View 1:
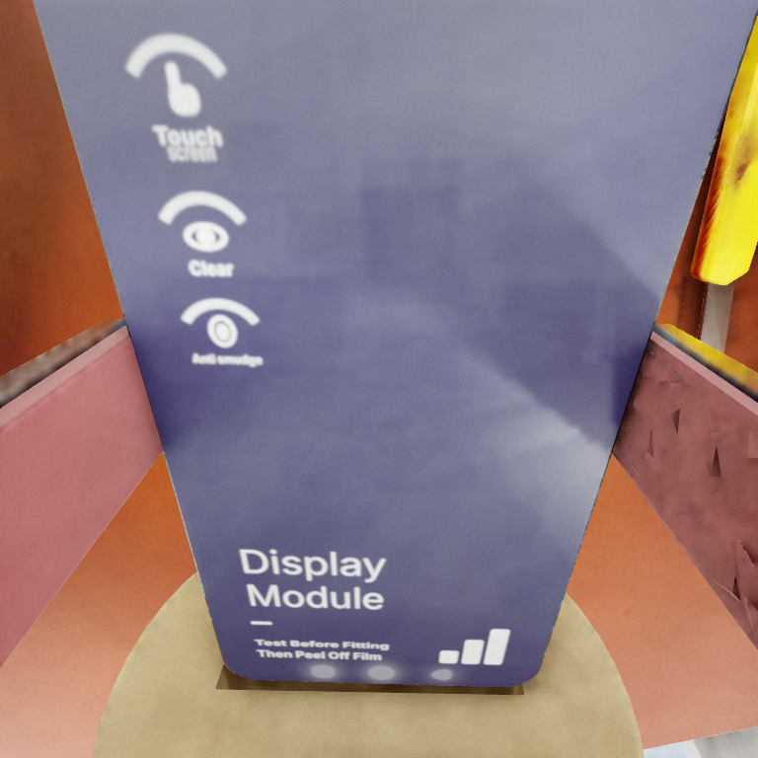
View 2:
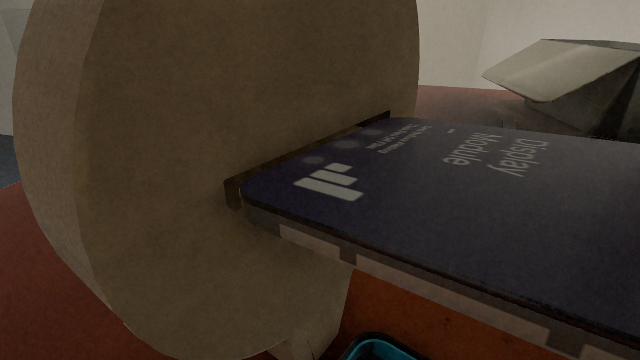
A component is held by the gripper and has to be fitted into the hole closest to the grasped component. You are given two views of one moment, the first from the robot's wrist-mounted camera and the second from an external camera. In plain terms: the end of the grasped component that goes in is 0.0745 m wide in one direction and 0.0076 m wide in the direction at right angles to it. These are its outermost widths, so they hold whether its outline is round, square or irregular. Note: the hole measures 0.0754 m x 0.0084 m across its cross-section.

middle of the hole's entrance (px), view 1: (369, 675)
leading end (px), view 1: (380, 669)
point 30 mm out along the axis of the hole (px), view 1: (369, 592)
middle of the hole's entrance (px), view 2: (330, 148)
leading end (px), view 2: (331, 153)
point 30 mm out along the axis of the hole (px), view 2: (432, 177)
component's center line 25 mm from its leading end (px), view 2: (417, 170)
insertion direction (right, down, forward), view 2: [-0.80, -0.28, 0.53]
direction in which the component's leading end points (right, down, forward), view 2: [-0.80, -0.21, 0.56]
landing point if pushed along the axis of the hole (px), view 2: (325, 151)
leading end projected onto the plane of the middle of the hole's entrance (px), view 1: (380, 675)
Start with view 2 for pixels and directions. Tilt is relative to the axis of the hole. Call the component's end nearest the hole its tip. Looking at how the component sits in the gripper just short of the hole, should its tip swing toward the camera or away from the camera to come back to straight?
Its tip should swing 2° toward the camera.
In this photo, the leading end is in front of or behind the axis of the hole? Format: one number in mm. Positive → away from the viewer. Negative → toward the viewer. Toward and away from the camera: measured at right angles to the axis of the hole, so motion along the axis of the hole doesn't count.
-2
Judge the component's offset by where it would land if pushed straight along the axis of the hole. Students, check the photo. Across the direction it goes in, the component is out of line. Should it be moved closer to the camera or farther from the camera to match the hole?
Farther
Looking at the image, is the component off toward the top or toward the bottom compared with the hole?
It's off toward the bottom of the image.
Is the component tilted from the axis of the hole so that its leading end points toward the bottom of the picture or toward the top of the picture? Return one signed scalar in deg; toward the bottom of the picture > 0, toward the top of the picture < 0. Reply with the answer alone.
4
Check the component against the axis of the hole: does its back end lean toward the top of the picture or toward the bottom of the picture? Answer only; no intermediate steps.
up
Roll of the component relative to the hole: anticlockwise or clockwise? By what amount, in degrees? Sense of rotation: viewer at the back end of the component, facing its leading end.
0°
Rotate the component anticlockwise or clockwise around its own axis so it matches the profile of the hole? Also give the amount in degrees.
0°
